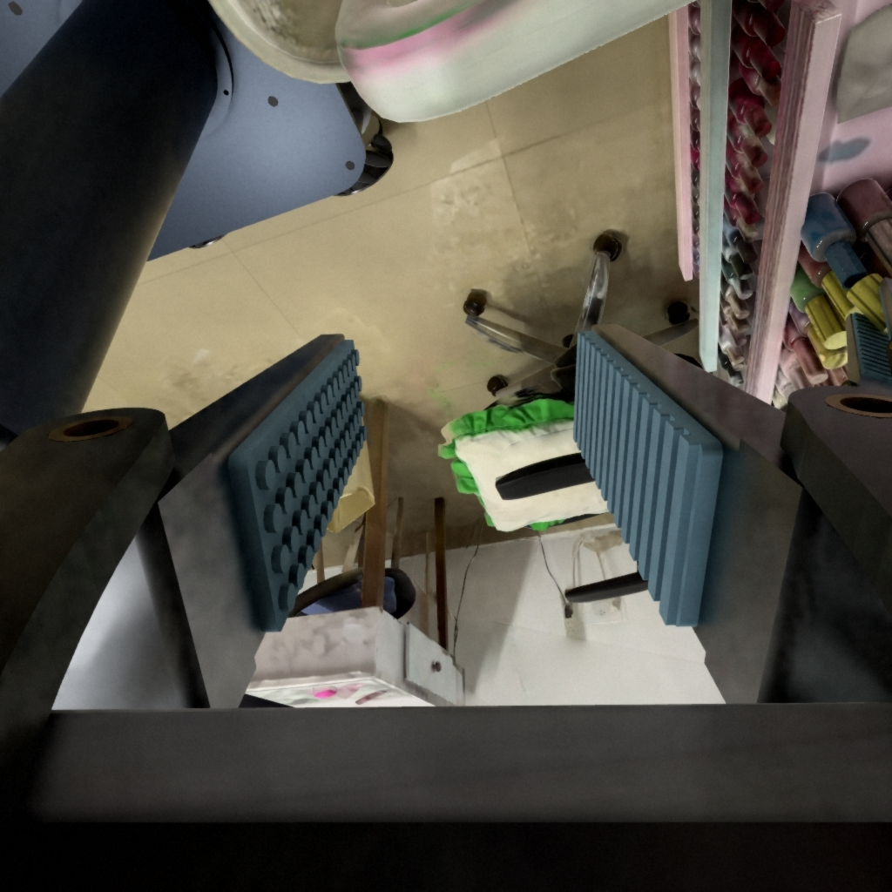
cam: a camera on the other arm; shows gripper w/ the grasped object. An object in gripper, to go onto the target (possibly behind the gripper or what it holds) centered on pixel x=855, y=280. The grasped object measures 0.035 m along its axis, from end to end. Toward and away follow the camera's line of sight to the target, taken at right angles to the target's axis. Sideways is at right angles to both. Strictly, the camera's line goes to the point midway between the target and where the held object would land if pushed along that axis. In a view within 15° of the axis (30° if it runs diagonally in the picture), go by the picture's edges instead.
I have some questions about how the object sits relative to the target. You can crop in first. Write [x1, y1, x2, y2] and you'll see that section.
[792, 240, 892, 340]
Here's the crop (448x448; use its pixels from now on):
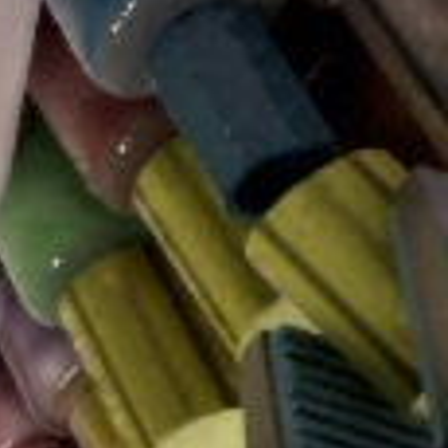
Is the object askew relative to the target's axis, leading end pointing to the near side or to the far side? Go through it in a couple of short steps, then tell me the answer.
If it were straight, the object would be seen about 52° from end-on
It's seen about 69° from end-on
Its tail end leans 69 - 52 = 17° to the far side, so its leading end points to the near side
Answer: near side
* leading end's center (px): [314, 204]
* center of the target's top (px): [282, 181]
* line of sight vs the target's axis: 52°
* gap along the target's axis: 5.0 mm
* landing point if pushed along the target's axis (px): [300, 181]
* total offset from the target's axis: 2.7 mm
